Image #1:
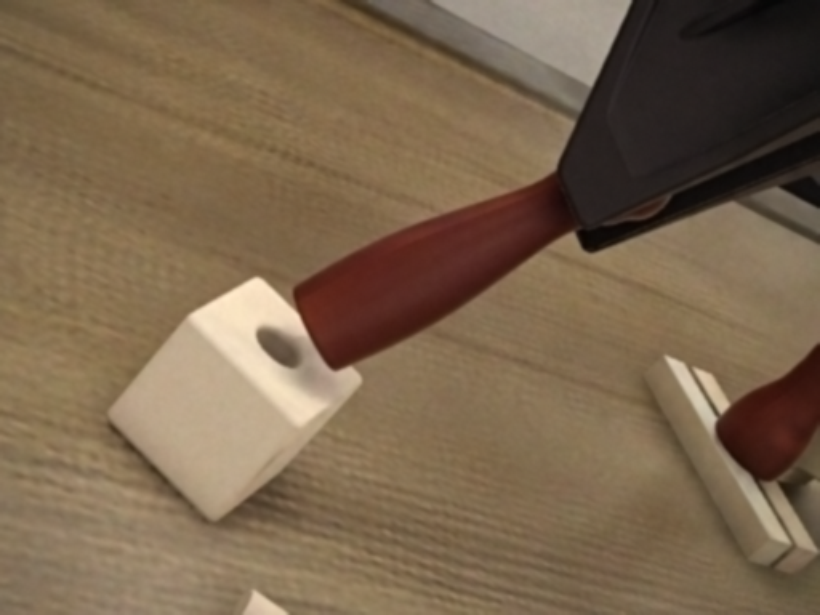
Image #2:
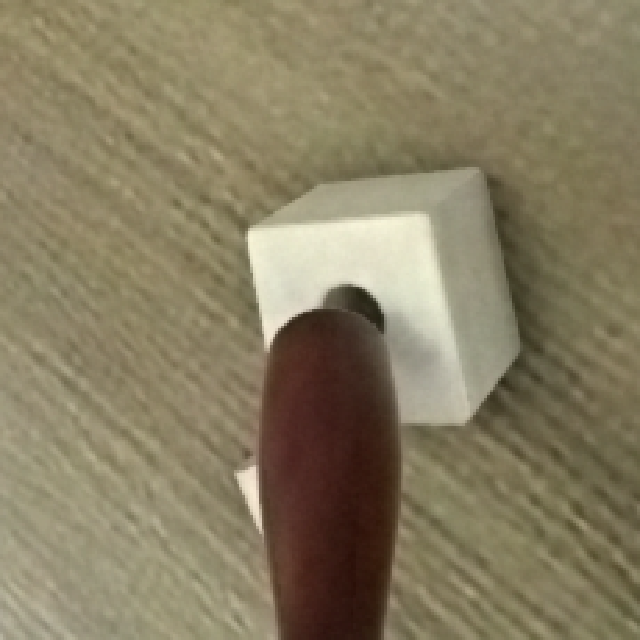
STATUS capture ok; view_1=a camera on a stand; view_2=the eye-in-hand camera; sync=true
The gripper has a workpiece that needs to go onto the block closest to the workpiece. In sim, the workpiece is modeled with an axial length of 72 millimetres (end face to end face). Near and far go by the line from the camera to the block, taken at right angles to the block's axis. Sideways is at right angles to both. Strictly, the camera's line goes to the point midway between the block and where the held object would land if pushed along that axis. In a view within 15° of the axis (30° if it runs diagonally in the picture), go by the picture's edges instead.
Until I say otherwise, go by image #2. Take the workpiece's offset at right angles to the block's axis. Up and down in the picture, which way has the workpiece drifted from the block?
Down
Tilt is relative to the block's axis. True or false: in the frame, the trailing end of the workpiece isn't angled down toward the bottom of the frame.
False
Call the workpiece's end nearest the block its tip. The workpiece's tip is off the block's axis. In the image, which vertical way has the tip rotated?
Up
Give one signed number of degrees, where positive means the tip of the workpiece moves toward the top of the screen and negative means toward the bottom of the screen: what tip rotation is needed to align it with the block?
-28
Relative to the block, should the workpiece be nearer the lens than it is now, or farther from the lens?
Nearer
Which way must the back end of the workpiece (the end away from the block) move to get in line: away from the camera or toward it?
Away from the camera
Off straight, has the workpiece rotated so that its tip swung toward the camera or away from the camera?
Away from the camera
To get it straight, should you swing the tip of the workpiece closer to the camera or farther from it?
closer
